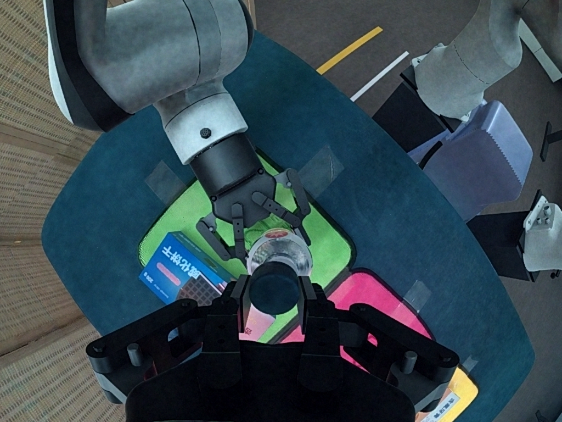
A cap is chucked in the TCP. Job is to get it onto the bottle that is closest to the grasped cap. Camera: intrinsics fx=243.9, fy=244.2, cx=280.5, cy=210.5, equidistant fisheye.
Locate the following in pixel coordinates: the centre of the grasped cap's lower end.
(274, 282)
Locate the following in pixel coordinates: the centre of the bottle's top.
(280, 275)
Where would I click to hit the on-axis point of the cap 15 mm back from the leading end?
(274, 294)
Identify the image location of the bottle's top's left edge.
(262, 275)
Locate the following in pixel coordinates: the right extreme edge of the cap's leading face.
(298, 281)
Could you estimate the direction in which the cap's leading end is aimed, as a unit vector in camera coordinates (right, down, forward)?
[-0.01, -0.24, 0.97]
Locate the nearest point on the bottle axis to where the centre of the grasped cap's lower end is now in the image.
(281, 282)
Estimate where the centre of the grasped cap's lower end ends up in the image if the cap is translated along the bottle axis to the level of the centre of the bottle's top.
(274, 275)
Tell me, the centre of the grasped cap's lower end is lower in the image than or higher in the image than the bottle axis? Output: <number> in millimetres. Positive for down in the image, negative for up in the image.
-0.6
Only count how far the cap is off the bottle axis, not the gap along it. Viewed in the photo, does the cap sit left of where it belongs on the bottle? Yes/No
Yes
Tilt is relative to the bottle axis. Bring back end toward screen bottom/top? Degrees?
Toward screen top, 18°
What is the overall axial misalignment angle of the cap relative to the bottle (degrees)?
18°
